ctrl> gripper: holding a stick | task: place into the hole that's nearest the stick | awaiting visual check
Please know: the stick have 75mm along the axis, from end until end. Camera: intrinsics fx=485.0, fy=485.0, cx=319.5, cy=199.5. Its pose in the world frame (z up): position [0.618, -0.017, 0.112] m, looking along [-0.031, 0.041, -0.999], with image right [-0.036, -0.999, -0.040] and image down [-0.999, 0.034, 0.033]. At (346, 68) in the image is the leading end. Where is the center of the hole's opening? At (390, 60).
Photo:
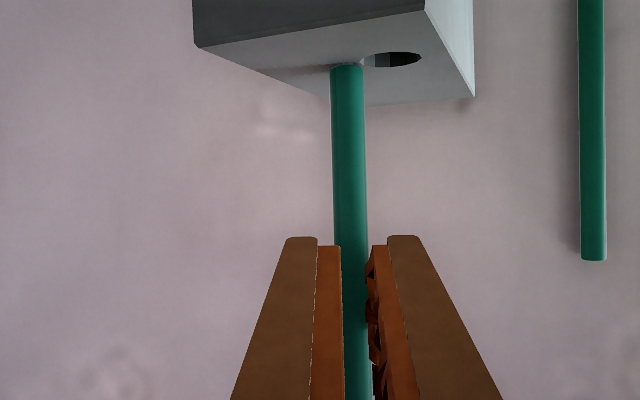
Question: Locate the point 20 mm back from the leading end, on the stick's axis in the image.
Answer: (349, 206)
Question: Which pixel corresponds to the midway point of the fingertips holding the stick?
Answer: (352, 280)
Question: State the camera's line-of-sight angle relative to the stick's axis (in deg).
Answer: 73.3
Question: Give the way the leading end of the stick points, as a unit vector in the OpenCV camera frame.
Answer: [-0.03, -1.00, 0.03]
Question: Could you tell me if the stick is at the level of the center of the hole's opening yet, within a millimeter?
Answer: yes
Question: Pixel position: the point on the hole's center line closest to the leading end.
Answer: (390, 62)
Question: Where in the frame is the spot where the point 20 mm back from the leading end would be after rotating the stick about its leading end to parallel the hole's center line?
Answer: (350, 206)
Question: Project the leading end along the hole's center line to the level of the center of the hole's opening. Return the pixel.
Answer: (345, 66)
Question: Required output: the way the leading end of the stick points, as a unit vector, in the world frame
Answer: [1.00, -0.01, -0.06]
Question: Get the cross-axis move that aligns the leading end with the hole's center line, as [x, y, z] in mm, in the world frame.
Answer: [0.0, -6.2, 2.3]
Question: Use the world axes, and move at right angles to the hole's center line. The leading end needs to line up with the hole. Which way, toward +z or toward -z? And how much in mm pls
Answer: 2 mm +z
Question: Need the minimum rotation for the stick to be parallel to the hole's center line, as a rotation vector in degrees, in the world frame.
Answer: [0, -4, 0]
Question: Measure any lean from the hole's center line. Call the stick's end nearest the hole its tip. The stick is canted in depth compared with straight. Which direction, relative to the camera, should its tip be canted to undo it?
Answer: Toward the camera
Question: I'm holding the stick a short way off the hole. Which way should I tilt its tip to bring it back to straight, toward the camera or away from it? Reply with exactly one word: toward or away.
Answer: toward
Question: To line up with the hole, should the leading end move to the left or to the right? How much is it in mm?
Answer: 6 mm right
